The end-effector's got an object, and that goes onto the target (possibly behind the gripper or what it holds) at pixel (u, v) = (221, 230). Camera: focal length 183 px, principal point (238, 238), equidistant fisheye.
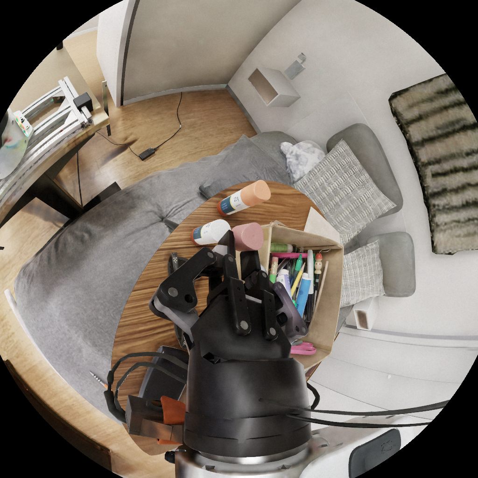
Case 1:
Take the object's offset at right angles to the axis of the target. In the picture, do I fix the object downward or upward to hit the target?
Fix it upward in the picture.
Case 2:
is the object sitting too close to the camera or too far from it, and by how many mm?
too far from the camera, 8.1 mm
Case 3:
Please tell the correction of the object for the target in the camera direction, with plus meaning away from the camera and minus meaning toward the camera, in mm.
-8.1 mm
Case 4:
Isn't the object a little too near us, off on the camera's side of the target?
No
